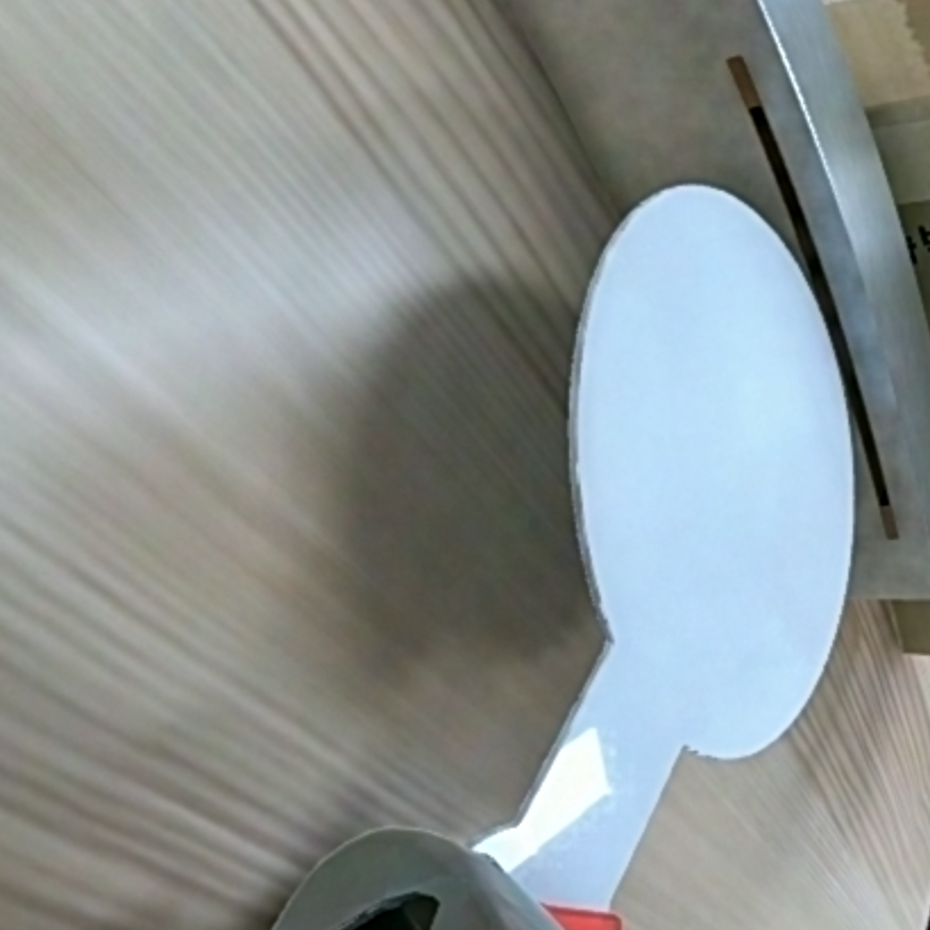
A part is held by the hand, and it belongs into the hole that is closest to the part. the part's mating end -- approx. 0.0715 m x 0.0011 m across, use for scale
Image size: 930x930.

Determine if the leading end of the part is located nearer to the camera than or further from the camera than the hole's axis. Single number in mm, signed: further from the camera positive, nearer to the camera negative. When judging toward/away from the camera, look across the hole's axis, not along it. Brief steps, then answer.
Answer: Leading end at [819, 316], hole at [834, 324]
Gap along the axis ≈ 2.7 mm
Pushed straight in, it lands at [822, 309]
Its miss has a component of 9.7 px nearer to the camera
Scale that way ≈ 5.44 px/mm
Offset = 9.7 / 5.44 = 1.8 mm
Final answer: -1.8
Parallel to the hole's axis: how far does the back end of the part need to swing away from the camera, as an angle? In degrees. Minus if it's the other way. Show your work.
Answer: If it were straight, the part would be seen about 29° from end-on
It's seen about 36° from end-on
Its back end leans 36 - 29 = 7° further from the camera, so its leading end points nearer to the camera
Final answer: -7
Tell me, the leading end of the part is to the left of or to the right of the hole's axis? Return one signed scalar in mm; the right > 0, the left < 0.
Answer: -2.6
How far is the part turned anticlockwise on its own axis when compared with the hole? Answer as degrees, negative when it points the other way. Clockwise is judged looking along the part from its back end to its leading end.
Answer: 1
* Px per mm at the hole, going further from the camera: 5.4
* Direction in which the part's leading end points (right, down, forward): [0.44, -0.80, 0.41]
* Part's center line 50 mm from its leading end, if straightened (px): [730, 524]
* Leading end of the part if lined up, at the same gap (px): [831, 332]
